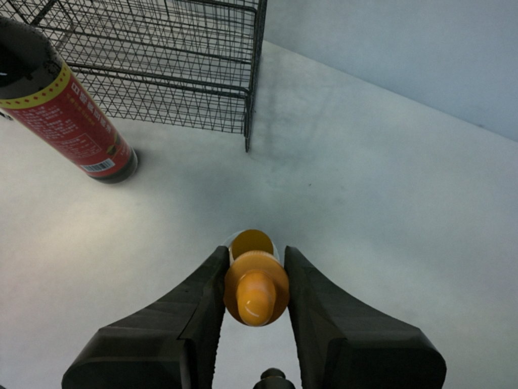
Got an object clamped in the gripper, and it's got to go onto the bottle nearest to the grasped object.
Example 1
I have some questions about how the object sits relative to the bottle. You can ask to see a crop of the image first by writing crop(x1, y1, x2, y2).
crop(140, 160, 340, 360)
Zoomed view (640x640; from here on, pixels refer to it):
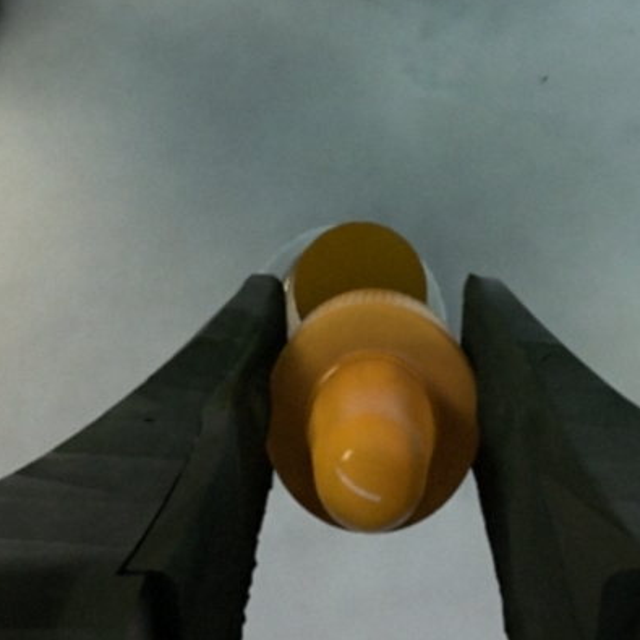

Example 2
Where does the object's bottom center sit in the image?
(373, 387)

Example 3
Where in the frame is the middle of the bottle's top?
(360, 287)

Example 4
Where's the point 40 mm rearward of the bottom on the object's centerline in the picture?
(370, 466)

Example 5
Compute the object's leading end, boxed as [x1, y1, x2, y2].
[277, 288, 469, 490]

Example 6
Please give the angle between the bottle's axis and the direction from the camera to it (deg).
9°

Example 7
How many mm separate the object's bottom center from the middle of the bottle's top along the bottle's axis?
Unclear from nearly end-on: roughly 4 to 19 mm. A look from the side would settle it.

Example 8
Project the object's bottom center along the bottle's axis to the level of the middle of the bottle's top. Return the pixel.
(367, 389)

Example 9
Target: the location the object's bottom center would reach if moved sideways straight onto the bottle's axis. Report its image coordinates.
(365, 275)

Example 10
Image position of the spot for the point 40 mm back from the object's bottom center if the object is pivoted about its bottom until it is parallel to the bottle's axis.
(401, 377)

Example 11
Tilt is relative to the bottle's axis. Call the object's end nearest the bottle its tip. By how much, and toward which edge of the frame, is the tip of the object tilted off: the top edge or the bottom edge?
13° toward the top edge

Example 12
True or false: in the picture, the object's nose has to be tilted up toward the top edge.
False

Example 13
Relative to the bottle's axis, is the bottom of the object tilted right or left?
right

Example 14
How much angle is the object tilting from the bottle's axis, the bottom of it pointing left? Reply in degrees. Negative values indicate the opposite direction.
-5

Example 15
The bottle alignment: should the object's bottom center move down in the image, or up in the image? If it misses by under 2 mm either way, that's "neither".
up

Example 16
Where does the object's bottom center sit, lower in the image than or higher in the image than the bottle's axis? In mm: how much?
lower, 18 mm
